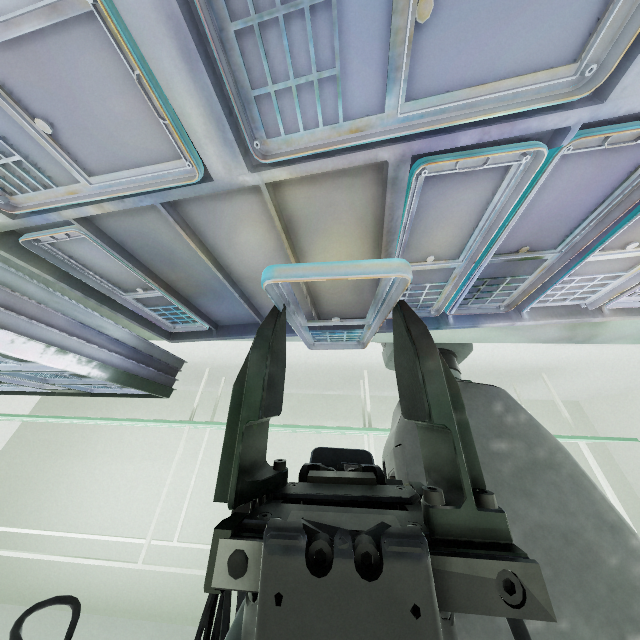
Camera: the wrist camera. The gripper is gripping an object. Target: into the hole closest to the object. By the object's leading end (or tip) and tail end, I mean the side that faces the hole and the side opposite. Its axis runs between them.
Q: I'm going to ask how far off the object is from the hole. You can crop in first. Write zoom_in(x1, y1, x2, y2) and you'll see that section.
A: zoom_in(130, 60, 500, 430)
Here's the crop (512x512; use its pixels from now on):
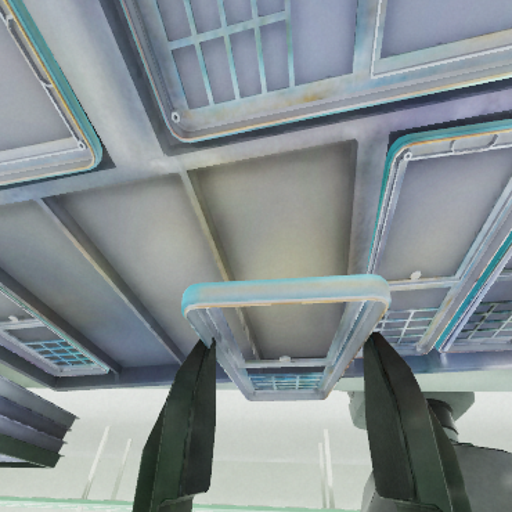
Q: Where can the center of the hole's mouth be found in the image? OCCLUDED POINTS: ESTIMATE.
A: (290, 300)
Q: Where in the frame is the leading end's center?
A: (284, 359)
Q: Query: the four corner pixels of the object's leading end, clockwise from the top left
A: (178, 280), (392, 269), (325, 389), (247, 390)
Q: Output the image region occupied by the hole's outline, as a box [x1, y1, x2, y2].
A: [184, 132, 360, 368]
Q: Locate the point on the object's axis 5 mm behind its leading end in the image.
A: (285, 369)
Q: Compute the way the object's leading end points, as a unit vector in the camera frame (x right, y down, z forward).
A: [0.00, -0.94, 0.33]
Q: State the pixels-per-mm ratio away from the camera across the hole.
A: 1.3
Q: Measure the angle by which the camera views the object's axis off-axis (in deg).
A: 71 degrees
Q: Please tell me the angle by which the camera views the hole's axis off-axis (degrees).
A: 46 degrees
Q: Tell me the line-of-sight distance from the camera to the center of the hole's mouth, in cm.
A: 15.4 cm
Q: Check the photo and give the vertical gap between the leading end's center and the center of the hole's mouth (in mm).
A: 38.2 mm
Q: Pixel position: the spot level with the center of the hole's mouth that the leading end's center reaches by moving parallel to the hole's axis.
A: (284, 301)
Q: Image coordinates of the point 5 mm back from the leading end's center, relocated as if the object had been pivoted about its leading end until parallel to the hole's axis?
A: (284, 368)
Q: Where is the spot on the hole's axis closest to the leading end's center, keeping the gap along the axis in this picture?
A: (291, 358)
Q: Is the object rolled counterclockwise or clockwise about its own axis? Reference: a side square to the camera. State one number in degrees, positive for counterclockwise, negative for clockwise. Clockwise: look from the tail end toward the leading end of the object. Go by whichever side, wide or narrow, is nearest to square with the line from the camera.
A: 0
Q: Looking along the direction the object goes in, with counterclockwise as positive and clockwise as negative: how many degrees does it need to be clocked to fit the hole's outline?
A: 6°
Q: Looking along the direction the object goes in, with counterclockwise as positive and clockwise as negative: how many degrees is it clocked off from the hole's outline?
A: -6°
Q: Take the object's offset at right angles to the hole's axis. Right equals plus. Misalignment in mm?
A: -3.3 mm
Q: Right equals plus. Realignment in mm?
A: 3.3 mm
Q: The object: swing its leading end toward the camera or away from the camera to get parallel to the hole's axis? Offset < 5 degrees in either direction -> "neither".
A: Away
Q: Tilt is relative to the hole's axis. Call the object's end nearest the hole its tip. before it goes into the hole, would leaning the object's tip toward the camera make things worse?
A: yes
